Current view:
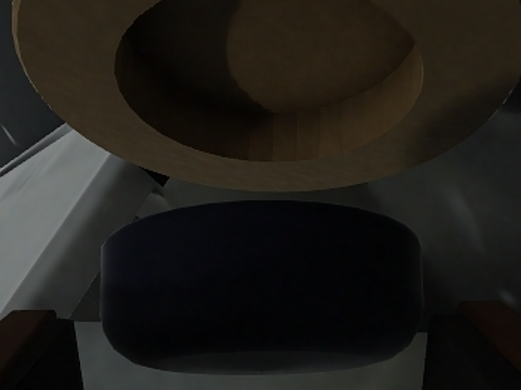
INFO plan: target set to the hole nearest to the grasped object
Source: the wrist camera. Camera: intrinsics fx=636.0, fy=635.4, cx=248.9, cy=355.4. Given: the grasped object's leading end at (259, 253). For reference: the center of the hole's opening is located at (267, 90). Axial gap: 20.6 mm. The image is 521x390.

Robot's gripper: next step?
Swing the grasped object's tail end 3 deg left and 3 deg towards the camera, pivoting on its leading end. Move the grasped object 2 mm away from the camera. Then slide it straight in.
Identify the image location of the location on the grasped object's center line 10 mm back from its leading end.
(261, 343)
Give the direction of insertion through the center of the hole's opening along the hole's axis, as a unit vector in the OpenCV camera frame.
[0.04, -0.98, 0.17]
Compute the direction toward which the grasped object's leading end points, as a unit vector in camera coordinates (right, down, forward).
[-0.02, -0.99, 0.12]
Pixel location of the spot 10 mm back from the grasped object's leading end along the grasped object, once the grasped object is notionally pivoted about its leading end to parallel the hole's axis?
(256, 342)
